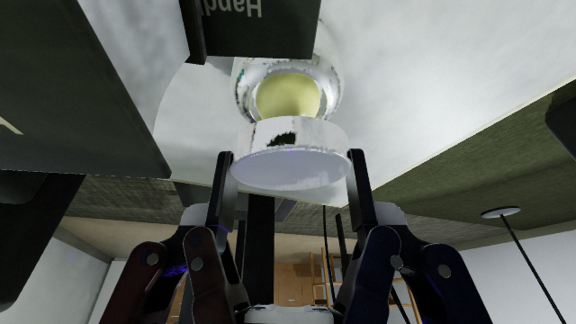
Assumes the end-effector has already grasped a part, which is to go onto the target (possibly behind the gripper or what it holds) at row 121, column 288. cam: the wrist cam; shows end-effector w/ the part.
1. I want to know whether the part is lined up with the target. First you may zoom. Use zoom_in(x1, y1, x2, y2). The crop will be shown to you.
zoom_in(200, 60, 380, 240)
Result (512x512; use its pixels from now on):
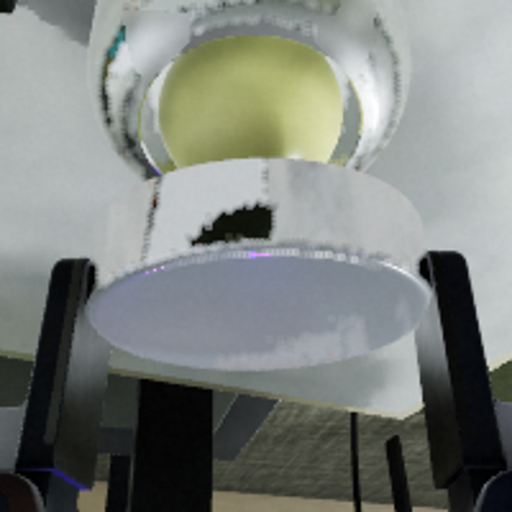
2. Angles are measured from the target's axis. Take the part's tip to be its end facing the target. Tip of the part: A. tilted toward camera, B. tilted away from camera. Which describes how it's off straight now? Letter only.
A
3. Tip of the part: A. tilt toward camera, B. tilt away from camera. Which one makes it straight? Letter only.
B
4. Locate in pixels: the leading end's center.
(257, 254)
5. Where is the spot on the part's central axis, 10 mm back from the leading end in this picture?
(258, 301)
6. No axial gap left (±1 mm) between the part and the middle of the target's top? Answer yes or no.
No
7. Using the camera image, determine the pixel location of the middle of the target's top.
(252, 174)
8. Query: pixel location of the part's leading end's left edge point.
(96, 260)
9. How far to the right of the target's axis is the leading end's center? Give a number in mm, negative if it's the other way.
0.3
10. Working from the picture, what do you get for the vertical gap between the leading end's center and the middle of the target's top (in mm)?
21.1
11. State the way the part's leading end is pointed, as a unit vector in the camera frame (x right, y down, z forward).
[-0.03, -0.92, 0.40]
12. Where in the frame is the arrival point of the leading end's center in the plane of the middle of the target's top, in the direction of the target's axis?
(254, 174)
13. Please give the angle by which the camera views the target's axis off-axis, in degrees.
47
